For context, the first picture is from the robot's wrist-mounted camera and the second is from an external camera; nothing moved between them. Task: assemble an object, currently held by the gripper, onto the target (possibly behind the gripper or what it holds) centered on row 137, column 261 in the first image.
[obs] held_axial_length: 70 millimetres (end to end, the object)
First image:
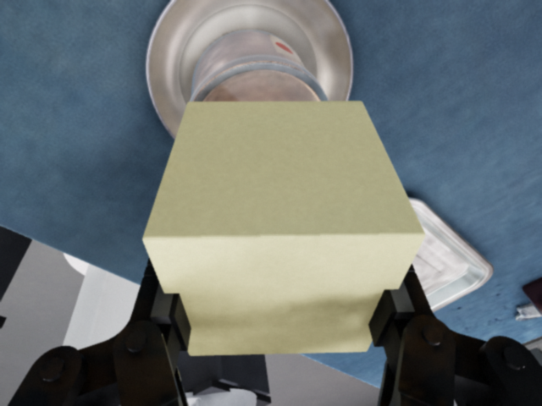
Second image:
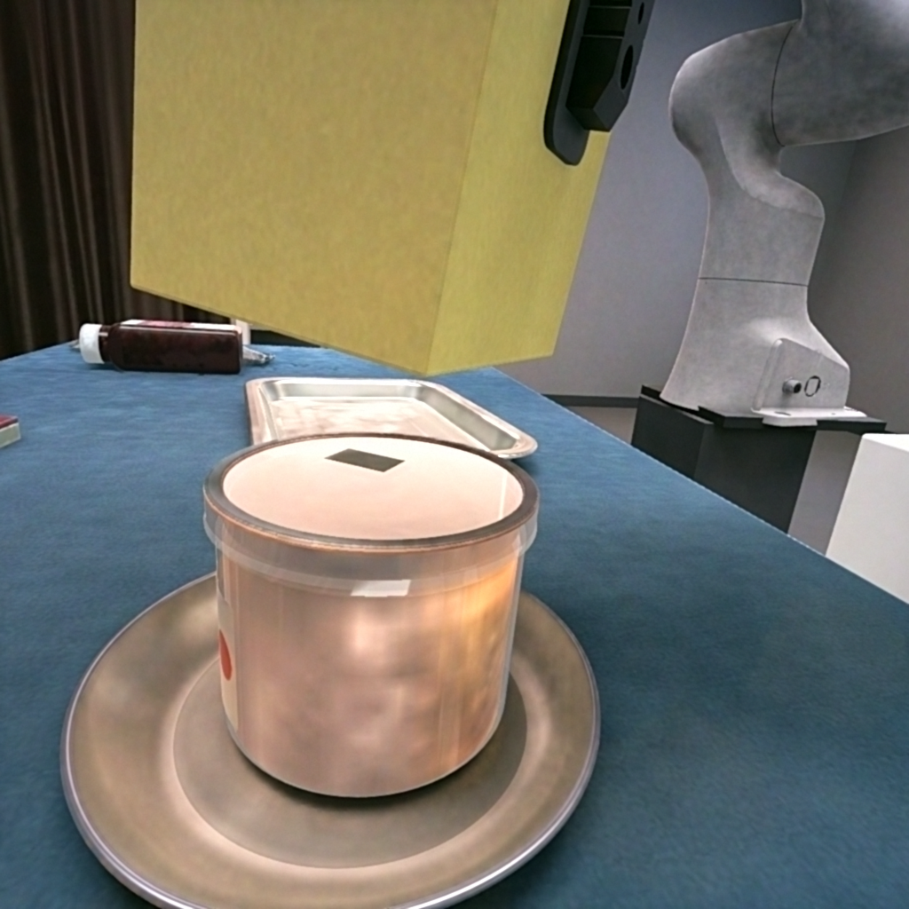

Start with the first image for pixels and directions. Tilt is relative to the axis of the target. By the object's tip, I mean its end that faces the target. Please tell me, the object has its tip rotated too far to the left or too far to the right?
Too far to the right.
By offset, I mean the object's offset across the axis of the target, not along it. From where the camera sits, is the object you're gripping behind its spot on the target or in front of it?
In front
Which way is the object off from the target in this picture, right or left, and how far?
Right, 2 mm
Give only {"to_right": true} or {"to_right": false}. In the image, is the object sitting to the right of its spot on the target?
{"to_right": true}
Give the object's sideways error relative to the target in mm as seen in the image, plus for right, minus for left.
+2 mm
